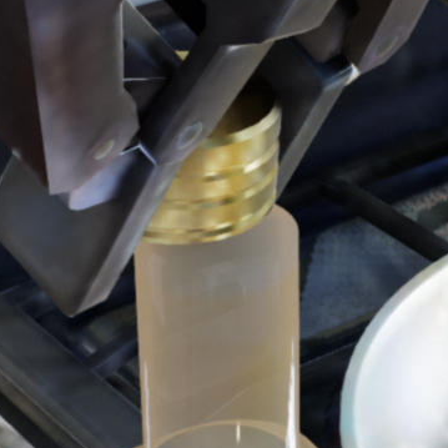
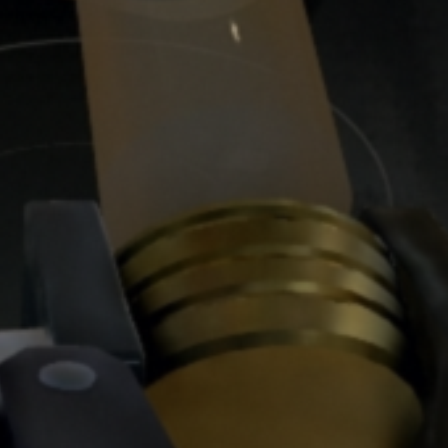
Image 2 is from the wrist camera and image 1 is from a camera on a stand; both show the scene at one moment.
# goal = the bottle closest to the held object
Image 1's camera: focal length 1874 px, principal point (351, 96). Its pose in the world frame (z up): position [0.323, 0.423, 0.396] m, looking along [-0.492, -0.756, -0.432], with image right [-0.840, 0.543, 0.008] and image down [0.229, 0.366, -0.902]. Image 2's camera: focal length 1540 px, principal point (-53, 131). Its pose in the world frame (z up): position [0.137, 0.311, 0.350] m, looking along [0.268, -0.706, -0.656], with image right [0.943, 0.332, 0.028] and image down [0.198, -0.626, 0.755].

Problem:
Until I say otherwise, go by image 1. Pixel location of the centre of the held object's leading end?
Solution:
(172, 191)
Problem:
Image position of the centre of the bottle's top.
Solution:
(216, 232)
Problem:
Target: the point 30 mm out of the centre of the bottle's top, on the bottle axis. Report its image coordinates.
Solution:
(211, 50)
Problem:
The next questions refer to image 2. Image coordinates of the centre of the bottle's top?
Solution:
(226, 216)
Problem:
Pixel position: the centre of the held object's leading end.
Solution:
(241, 299)
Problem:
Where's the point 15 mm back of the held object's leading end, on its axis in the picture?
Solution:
(262, 424)
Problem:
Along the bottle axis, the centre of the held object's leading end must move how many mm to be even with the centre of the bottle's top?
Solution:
5 mm
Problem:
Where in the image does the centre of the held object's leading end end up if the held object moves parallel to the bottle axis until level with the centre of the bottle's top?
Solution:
(233, 257)
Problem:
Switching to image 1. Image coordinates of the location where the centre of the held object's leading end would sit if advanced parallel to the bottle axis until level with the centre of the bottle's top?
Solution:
(174, 222)
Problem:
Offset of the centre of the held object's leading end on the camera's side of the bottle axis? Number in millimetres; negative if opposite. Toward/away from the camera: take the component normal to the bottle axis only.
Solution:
-4
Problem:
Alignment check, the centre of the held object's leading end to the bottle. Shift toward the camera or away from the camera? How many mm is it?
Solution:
toward, 4 mm
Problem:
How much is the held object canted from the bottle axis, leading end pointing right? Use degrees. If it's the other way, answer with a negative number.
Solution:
-4
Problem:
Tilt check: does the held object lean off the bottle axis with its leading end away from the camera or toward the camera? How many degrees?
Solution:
away, 1°
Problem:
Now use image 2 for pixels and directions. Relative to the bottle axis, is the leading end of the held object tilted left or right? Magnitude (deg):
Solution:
right, 1°
